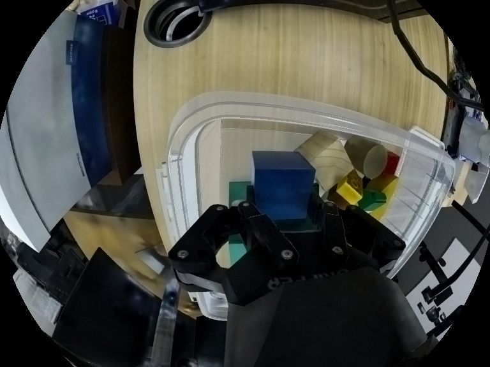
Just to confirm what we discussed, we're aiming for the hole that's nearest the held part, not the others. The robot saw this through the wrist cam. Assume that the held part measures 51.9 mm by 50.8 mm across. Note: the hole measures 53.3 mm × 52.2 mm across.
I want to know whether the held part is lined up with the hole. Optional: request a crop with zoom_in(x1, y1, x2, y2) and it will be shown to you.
zoom_in(220, 150, 350, 280)
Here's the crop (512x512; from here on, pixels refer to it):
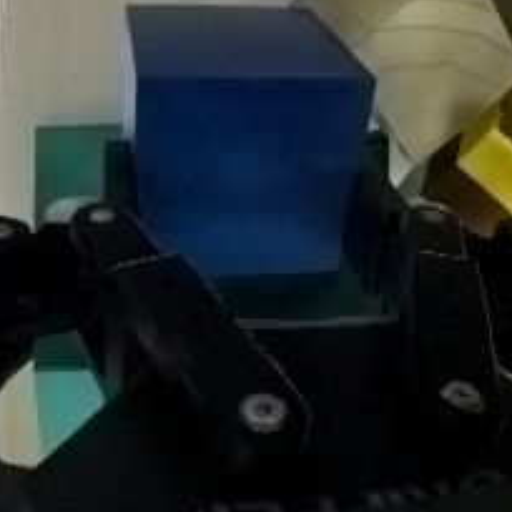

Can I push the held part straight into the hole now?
Not yet. Turn the held part 4° counterclockwise, as seen from its back end. Then slide it straight in.

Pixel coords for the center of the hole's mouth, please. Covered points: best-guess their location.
[218, 234]

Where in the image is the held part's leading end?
[220, 216]

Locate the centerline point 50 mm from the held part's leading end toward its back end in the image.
[237, 43]

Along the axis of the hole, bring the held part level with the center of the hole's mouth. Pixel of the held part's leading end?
[218, 235]
